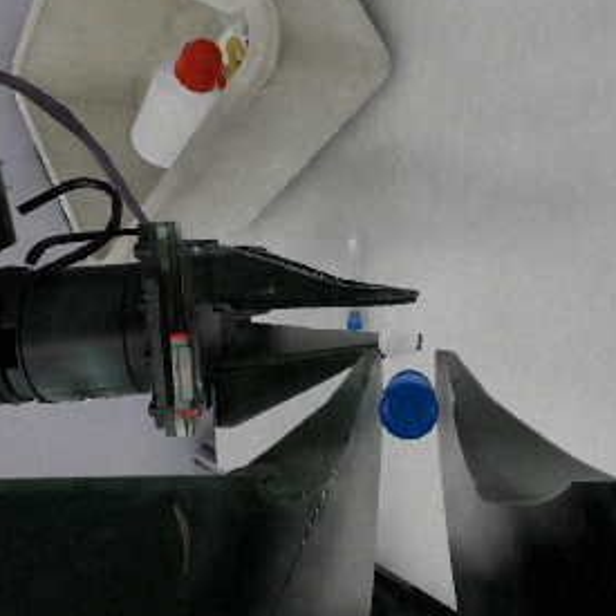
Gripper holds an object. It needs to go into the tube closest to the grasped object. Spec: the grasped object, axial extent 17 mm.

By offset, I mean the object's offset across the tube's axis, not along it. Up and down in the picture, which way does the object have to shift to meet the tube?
Up
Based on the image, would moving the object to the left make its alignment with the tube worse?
No
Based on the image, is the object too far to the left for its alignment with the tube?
No
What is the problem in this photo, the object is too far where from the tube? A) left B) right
B
